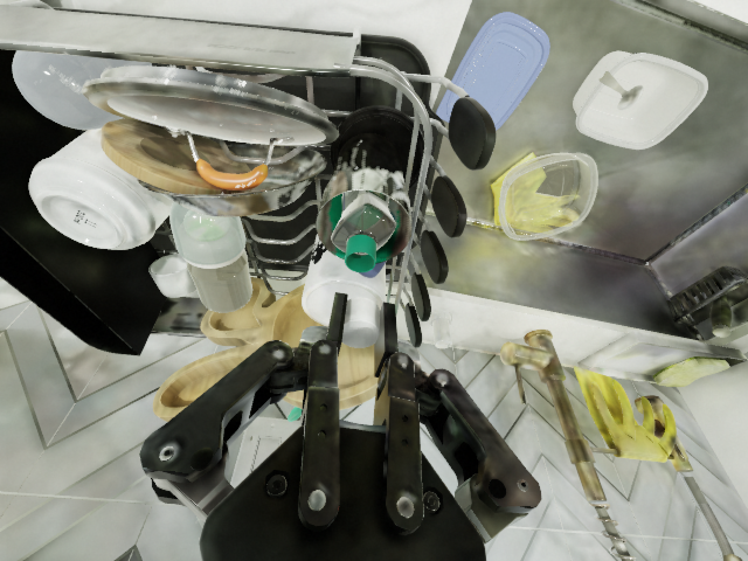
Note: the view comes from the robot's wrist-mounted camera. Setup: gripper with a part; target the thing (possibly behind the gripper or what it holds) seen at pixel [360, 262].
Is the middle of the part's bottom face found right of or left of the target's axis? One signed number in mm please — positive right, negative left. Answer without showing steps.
2.6

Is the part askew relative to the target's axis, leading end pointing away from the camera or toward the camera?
Away

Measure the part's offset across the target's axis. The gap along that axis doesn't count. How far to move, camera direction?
5.8 mm toward the camera.
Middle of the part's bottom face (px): (359, 311)
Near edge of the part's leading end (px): (361, 297)
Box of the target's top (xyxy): [344, 251, 375, 272]
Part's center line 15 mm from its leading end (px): (359, 330)
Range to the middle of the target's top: 20.1 cm
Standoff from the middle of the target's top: 34.7 mm
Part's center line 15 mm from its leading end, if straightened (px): (358, 333)
